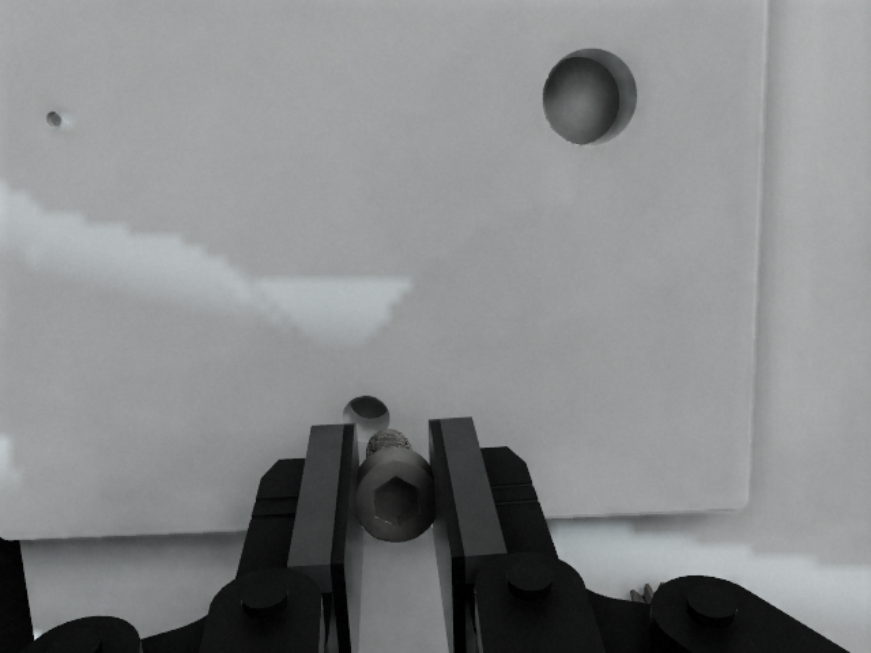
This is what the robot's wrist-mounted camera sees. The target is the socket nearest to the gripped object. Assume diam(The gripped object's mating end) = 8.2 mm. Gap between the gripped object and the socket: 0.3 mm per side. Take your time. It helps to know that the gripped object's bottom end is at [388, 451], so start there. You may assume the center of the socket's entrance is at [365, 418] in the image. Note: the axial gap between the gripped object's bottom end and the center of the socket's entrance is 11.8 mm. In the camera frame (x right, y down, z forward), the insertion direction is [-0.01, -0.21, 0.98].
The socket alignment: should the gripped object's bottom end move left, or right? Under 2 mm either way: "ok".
left
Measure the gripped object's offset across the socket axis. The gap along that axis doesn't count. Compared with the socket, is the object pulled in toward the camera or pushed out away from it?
Pushed out
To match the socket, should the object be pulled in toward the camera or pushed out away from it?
Pulled in
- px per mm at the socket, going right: 5.2
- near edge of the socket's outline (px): [369, 396]
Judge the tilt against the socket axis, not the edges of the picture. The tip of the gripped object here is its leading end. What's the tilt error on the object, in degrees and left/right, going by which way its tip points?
4° left
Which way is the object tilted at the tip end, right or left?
Left
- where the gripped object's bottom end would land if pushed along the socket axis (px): [391, 429]
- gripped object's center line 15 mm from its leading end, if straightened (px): [384, 483]
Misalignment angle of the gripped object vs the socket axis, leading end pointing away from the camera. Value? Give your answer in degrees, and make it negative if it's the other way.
+6
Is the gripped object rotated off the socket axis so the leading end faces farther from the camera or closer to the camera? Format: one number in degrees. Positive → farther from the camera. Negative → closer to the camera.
+6
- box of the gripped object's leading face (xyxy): [365, 428, 411, 473]
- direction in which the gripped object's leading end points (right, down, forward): [-0.10, -0.13, 0.99]
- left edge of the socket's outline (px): [342, 415]
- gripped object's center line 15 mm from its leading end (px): [392, 475]
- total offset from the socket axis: 5.5 mm
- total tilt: 7 degrees
